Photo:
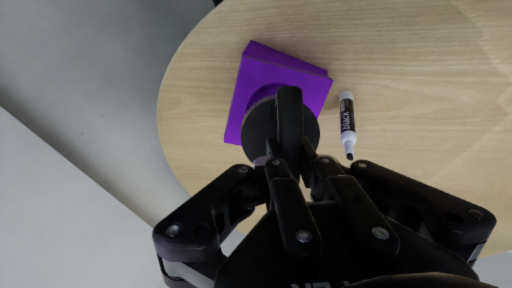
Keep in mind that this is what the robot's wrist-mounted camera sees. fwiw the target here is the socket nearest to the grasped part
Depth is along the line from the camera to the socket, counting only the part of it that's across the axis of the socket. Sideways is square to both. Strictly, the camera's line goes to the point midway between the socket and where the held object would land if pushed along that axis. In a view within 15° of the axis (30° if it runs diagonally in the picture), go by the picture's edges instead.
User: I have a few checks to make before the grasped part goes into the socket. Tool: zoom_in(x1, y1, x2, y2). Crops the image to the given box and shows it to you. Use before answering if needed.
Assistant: zoom_in(150, 20, 350, 220)
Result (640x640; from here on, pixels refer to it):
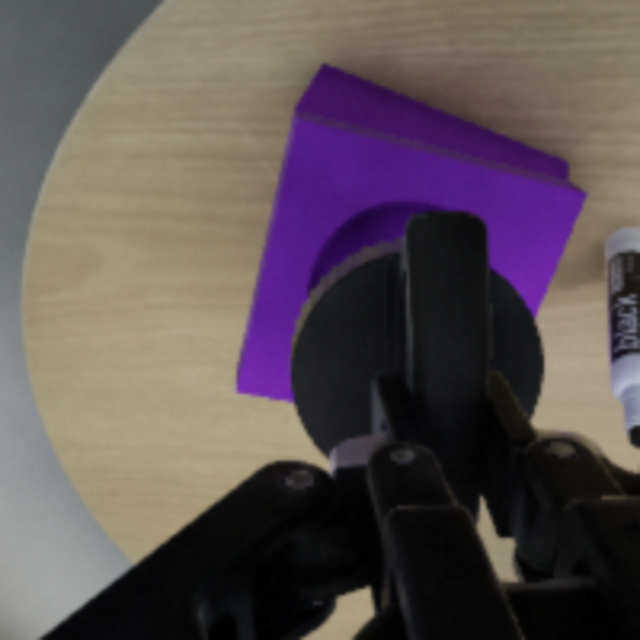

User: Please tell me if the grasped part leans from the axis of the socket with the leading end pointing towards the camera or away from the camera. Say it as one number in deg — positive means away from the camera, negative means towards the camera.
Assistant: 12

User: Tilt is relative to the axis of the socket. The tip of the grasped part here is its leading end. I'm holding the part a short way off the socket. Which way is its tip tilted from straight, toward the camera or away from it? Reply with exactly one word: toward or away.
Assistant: away

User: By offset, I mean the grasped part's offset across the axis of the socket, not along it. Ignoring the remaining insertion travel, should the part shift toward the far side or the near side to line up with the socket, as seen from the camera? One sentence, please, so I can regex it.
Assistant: It should shift toward the far side.

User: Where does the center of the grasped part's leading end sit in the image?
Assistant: x=408, y=355

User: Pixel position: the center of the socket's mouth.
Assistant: x=400, y=292

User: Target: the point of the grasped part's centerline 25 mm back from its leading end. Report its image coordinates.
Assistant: x=421, y=382

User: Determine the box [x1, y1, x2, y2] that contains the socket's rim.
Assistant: [308, 200, 490, 373]

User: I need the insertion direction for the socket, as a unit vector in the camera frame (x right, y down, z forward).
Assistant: [-0.11, -0.50, 0.86]

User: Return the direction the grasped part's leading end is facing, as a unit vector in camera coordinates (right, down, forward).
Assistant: [-0.05, -0.33, 0.94]

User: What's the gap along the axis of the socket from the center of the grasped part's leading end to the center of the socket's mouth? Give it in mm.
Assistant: Hard to tell from this far: roughly 65 to 95 mm. A closer look would help.

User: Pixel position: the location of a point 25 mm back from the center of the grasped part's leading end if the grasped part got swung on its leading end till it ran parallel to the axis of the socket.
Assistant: x=425, y=399

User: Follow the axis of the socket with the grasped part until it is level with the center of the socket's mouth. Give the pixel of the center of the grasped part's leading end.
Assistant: x=371, y=266
